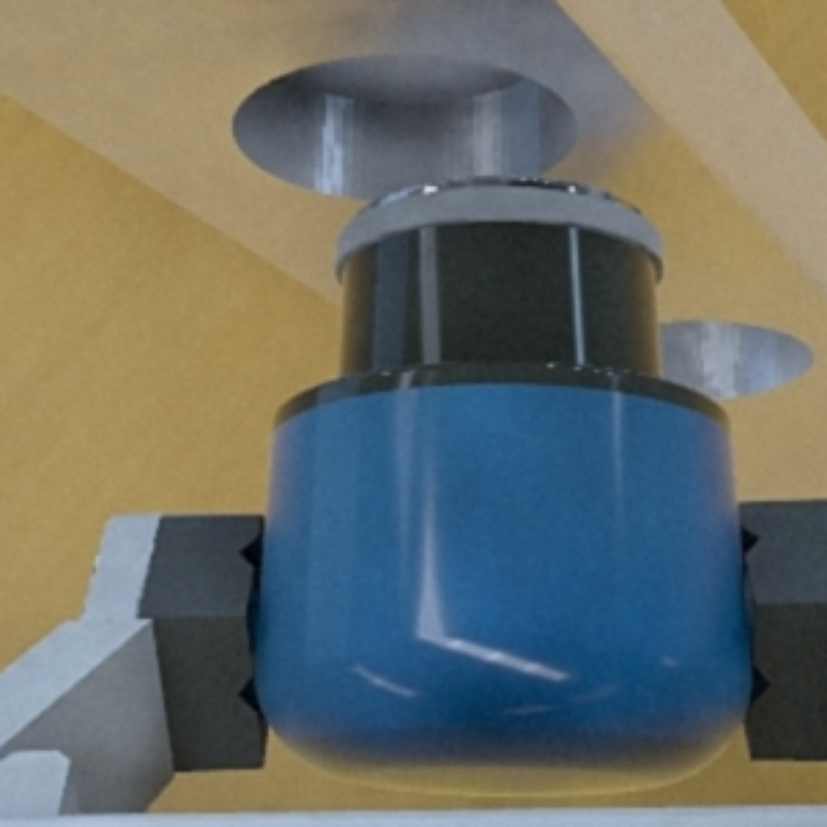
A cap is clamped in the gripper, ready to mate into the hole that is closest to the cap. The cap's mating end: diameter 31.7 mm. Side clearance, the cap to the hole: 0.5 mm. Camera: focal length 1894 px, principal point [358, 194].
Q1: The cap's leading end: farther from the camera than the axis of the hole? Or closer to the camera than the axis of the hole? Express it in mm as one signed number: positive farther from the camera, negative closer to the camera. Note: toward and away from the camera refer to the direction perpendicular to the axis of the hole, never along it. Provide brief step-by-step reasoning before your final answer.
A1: Leading end at [498, 231], hole at [404, 134]
Gap along the axis ≈ 6.2 mm
Pushed straight in, it lands at [497, 173]
Its miss has a component of 38.7 px farther from the camera
Scale that way ≈ 4.31 px/mm
Offset = 38.7 / 4.31 = 9.0 mm
Answer: 9.0
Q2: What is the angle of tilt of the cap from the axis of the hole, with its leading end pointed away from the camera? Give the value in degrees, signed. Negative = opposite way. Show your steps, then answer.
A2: If it were straight, the cap would be seen about 68° from end-on
It's seen about 69° from end-on
Its rear end leans 69 - 68 = 1° farther from the camera, so its leading end points closer to the camera
Answer: -1
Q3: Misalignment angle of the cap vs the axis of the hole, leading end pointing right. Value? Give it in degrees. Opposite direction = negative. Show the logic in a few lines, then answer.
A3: Leading end at [498, 231]
50 mm back along its center line: [501, 764]
If it were straight, that would be at [504, 763]
The difference has a component of 2.4 px left
At about 11.49 px/mm, that's 2.4 / 11.49 = 0.2 mm
Its rear end leans asin(0.2 / 50) = 0° that way
Answer: 0
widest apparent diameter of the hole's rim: 345 px
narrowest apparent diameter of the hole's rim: 147 px
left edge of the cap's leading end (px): [346, 230]
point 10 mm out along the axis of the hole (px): [403, 232]
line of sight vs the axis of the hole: 65 degrees
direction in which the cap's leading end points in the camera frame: [0.02, -0.93, 0.38]
